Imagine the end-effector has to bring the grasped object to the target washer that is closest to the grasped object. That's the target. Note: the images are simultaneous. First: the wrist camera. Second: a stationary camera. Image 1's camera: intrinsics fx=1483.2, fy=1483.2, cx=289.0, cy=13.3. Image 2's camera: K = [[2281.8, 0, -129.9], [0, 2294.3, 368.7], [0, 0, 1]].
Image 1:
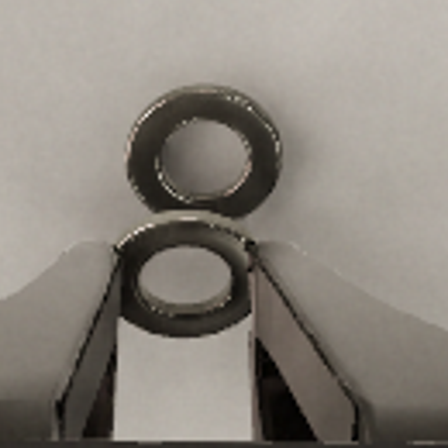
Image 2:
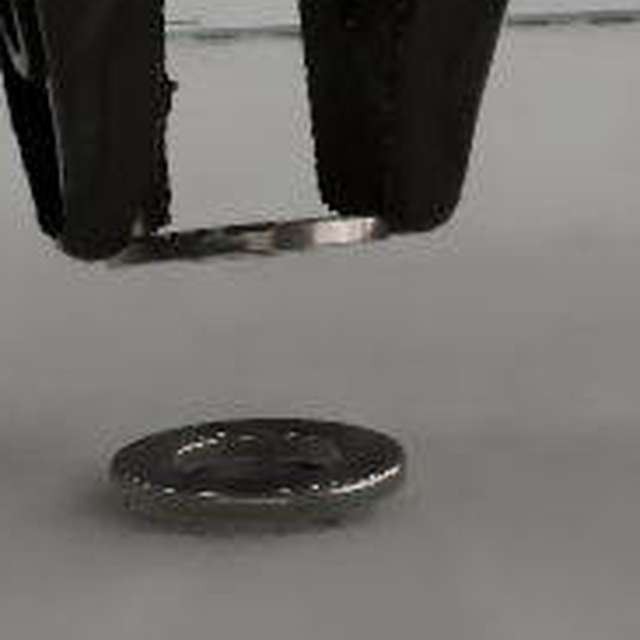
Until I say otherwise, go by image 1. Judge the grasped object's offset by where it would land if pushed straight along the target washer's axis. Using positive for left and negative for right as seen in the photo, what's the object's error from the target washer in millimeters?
+2.8 mm
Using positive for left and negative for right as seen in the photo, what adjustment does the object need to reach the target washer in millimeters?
-2.8 mm
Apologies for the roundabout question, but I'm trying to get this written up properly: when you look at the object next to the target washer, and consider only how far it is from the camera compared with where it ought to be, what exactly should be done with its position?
Move it closer to the camera
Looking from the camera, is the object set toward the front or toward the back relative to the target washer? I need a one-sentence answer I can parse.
It is set toward the back.
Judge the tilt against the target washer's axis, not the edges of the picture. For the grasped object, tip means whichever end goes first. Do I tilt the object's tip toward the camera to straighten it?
No.
